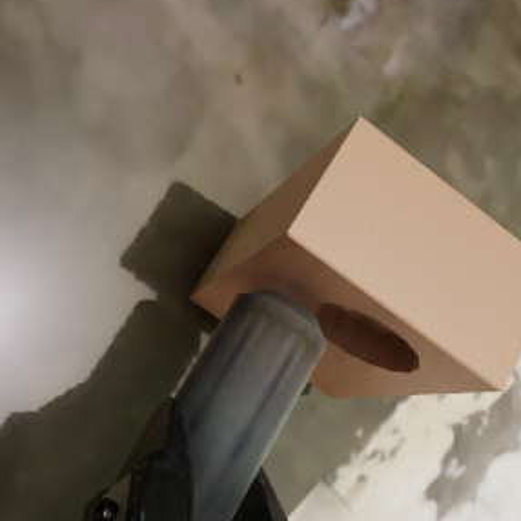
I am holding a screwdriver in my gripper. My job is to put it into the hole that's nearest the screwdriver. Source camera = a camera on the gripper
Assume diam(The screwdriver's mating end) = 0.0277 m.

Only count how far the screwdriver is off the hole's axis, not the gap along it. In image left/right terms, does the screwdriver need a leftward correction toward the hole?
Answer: No
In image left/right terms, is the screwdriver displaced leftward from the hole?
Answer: Yes
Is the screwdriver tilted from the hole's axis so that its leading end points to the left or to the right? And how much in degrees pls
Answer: 0 deg
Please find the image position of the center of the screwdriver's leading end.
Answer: (288, 309)
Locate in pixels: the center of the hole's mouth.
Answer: (361, 338)
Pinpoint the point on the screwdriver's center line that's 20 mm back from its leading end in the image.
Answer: (250, 372)
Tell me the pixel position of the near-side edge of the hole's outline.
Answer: (376, 320)
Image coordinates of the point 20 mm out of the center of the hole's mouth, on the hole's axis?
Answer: (324, 403)
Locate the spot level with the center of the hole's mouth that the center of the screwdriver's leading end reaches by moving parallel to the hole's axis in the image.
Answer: (292, 302)
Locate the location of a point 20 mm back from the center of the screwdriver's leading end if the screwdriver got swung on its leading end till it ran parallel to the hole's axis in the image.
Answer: (250, 372)
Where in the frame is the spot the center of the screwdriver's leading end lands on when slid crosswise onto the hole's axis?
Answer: (356, 346)
